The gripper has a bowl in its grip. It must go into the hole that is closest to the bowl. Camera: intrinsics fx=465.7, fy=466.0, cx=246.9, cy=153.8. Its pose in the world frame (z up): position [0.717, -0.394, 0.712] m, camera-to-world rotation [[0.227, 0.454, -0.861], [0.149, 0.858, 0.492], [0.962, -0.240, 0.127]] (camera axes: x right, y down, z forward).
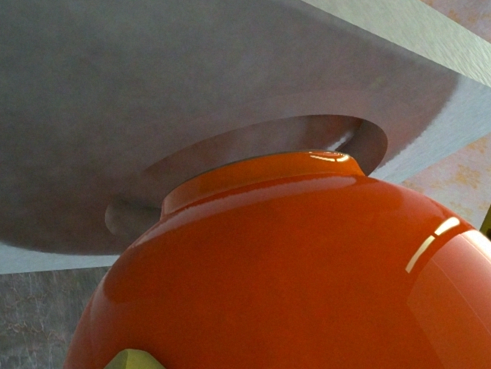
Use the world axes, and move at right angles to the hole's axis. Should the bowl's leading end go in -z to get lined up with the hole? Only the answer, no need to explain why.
Yes
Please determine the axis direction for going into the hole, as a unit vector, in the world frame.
[-0.82, -0.58, 0.00]
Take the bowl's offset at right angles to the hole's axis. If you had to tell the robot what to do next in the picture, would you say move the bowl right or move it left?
I'd say move it left.
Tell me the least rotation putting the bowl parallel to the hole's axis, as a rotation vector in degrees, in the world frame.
[3, -4, -5]
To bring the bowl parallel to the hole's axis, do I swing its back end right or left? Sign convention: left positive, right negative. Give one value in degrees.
-5
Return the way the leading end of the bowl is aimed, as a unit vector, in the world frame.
[-0.76, -0.64, 0.08]
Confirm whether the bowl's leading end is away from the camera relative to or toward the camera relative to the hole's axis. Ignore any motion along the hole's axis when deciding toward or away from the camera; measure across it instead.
Toward
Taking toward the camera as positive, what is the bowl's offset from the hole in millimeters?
11.5 mm
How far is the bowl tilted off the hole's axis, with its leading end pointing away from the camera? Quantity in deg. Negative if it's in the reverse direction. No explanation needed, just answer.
-4
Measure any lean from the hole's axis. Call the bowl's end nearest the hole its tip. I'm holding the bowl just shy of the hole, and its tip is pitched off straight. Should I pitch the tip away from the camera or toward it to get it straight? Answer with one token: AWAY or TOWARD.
AWAY
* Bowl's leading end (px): x=260, y=187
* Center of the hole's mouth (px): x=251, y=194
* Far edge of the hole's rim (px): x=263, y=230
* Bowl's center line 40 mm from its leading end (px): x=293, y=340
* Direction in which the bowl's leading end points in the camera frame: [-0.20, -0.92, 0.35]
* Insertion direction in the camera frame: [-0.27, -0.87, 0.42]
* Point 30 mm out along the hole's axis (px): x=281, y=293
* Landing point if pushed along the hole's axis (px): x=256, y=177
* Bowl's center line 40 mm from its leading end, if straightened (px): x=307, y=337
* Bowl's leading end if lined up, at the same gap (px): x=254, y=203
